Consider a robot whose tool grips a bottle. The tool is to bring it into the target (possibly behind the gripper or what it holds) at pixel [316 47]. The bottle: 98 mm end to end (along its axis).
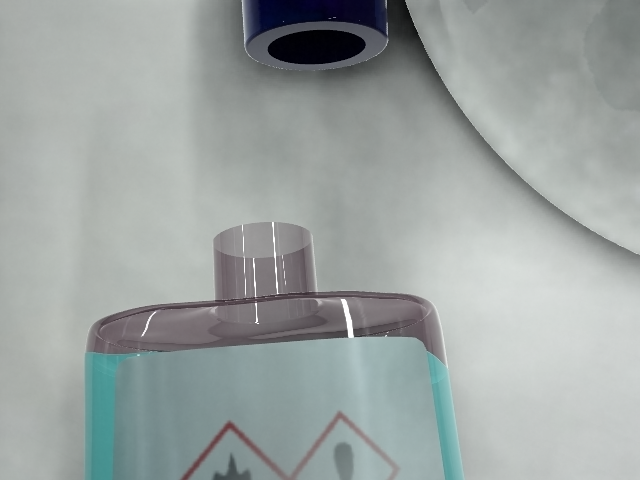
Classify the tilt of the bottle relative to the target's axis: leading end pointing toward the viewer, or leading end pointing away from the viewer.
Away
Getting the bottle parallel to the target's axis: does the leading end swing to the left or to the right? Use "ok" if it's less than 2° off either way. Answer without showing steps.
ok
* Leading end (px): (262, 241)
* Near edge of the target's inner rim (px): (318, 27)
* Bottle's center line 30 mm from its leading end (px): (276, 450)
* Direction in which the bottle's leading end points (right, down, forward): [-0.09, -0.93, 0.35]
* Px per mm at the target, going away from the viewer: 2.3
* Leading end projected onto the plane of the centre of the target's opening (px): (250, 49)
